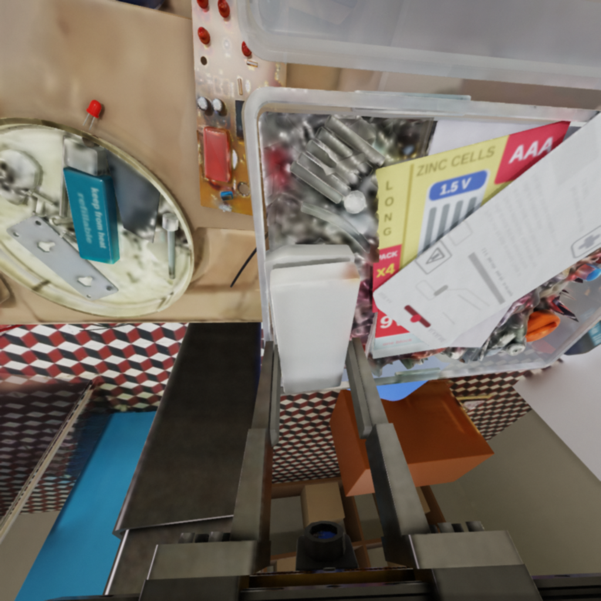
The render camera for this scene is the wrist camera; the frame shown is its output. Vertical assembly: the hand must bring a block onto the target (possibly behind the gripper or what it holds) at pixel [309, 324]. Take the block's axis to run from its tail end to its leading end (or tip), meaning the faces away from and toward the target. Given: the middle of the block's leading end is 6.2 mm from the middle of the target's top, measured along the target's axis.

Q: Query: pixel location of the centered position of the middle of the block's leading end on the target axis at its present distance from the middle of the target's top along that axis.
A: (311, 332)

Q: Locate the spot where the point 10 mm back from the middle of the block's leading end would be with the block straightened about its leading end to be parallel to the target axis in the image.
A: (315, 347)

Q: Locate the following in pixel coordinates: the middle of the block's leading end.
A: (311, 332)

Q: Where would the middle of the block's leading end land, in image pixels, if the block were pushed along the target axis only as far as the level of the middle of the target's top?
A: (310, 324)

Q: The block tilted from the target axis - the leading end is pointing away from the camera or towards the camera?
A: Towards

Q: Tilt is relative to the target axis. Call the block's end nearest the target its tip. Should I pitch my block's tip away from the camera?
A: Yes.

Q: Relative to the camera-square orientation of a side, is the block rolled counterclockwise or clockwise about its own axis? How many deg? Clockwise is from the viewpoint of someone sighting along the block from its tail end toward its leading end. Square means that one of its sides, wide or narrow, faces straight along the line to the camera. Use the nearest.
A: Clockwise, 9°

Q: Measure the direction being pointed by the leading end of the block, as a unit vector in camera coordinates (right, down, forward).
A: [-0.13, -0.66, 0.74]

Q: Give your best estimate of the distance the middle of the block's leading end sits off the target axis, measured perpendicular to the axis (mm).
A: 0 mm

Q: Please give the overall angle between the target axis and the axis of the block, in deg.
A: 4°
